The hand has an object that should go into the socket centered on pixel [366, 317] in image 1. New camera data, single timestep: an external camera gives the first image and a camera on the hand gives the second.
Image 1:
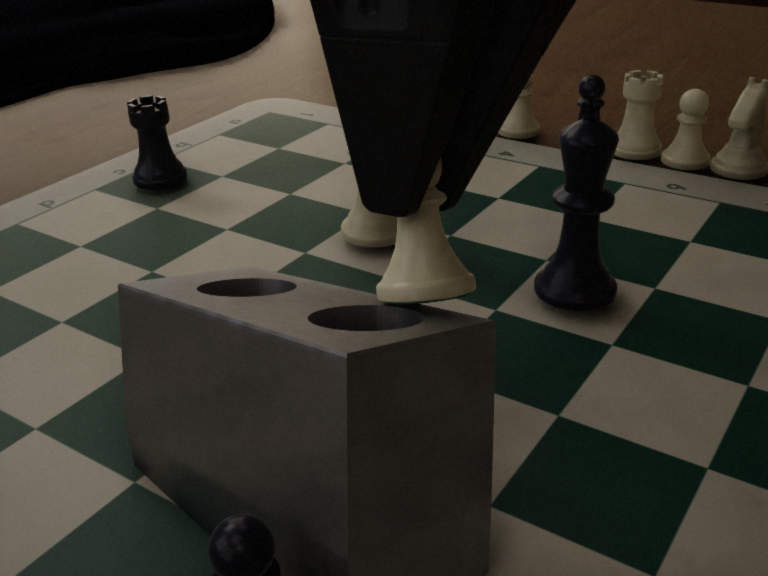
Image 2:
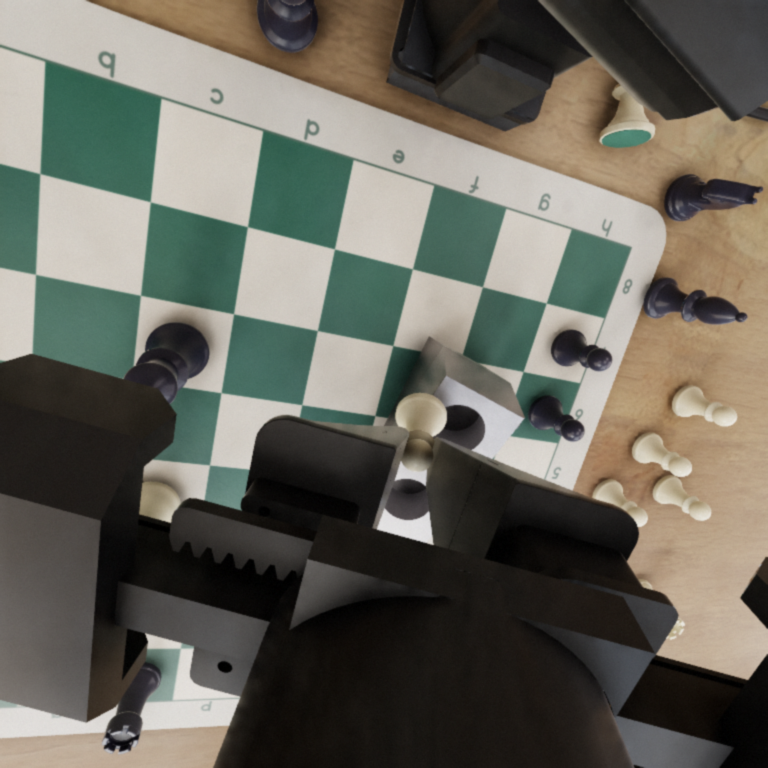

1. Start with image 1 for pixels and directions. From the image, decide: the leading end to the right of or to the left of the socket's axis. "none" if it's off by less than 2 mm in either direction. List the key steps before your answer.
Leading end at [426, 296], socket at [366, 317]
Gap along the axis ≈ 1.7 mm
Pushed straight in, it lands at [426, 304]
Its miss has a component of 60.4 px to the right
Scale that way ≈ 5.0 px/mm
Offset = 60.4 / 5.0 = 12.1 mm
Final answer: right

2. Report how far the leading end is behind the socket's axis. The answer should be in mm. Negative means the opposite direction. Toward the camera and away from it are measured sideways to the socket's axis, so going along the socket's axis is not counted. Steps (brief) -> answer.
Image 1: leading end at [426, 296], socket at [366, 317]
Image 2: leading end at [421, 413], socket at [457, 429]
Let g be the gap along the axis, d the offset away from image 1's camera, and s the offset to the right in image 1
s ≈ 12.1 mm
In image 1 it looks 4.2 mm out along the axis: 0.98 g + 0.22 d - 0.01 s = 4.2
In image 2 it looks -13.6 mm across the axis (right is positive): -0.99 d - 0.17 s = -13.6
Solving: g = 1.8 mm, d = 11.7 mm
Final answer: 11.7

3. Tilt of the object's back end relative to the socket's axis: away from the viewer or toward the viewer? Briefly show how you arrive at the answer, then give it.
If it were straight, the object would be seen about 79° from end-on
It's seen about 83° from end-on
Its back end leans 83 - 79 = 4° away from the viewer, so its leading end points toward the viewer
Final answer: away
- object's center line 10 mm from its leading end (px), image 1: [421, 248]
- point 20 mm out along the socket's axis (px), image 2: [460, 455]
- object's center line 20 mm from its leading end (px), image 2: [418, 443]
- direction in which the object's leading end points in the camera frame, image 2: [0.13, -0.51, 0.85]
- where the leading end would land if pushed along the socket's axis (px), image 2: [421, 411]

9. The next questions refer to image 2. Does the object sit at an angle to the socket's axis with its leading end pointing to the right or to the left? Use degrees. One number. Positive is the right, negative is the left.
3

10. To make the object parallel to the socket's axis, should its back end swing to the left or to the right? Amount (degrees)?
3 degrees right

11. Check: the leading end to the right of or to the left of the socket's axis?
left

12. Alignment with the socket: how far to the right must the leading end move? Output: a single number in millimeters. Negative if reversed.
14.4
